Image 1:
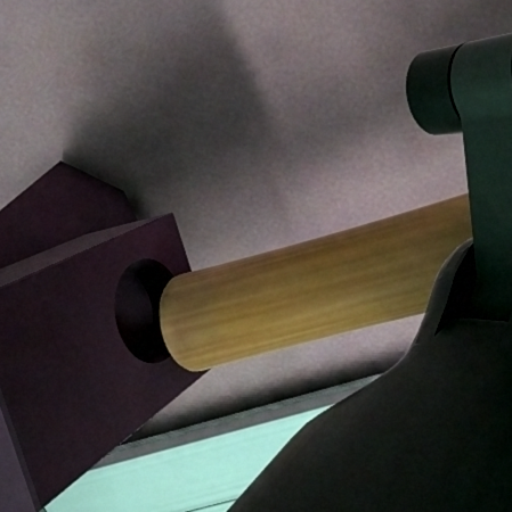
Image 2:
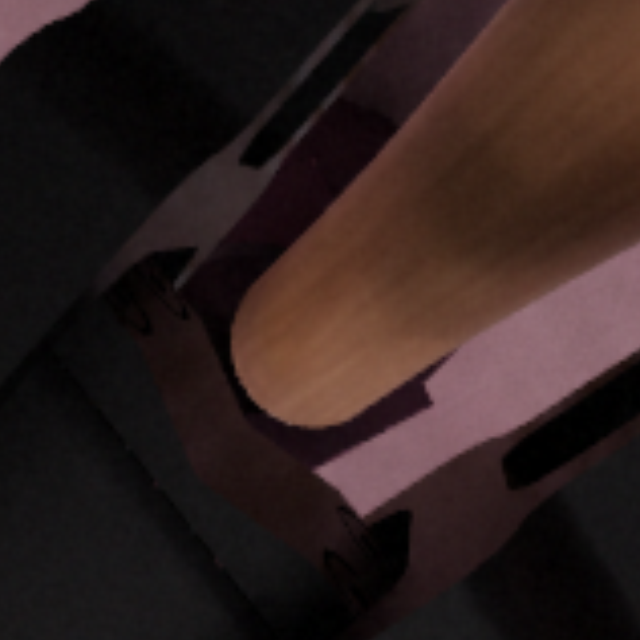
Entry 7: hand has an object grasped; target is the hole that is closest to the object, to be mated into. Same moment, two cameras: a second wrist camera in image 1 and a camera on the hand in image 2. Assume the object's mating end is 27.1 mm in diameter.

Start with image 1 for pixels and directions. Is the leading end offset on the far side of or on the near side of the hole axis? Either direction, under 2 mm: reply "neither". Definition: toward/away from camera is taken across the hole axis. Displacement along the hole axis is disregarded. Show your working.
Image 1: leading end at [184, 323], hole at [151, 310]
Image 2: leading end at [309, 344], hole at [251, 325]
Let g be the gap along the axis, d the offset away from image 1's camera, and s the offset downward in image 1
s ≈ 5.4 mm
In image 1 it looks 8.3 mm out along the axis: 0.77 g + 0.64 d - 0.01 s = 8.3
In image 2 it looks 4.4 mm out along the axis: 0.22 g + 0.81 d - 0.55 s = 4.4
Solving: g = 4.2 mm, d = 7.9 mm
So: far side
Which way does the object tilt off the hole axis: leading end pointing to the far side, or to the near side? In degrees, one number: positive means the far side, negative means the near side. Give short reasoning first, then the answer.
If it were straight, the object would be seen about 52° from end-on
It's seen about 58° from end-on
Its rear end leans 58 - 52 = 6° to the far side, so its leading end points to the near side
So: -6
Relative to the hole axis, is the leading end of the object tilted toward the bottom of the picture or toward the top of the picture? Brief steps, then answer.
Leading end at [184, 323]
50 mm back along its center line: [347, 280]
If it were straight, that would be at [342, 294]
The difference has a component of 13.2 px toward the top of the picture
At about 3.93 px/mm, that's 13.2 / 3.93 = 3.4 mm
Its rear end leans asin(3.4 / 50) = 4° that way, so its leading end points toward the bottom of the picture
So: down
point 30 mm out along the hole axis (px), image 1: [242, 292]
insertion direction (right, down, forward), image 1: [-0.89, 0.24, 0.39]
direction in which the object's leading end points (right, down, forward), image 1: [-0.91, 0.29, 0.28]
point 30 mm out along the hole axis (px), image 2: [284, 292]
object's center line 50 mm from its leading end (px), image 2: [415, 257]
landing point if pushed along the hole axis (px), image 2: [304, 348]
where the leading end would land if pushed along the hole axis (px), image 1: [172, 326]
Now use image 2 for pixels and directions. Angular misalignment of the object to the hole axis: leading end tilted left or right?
left
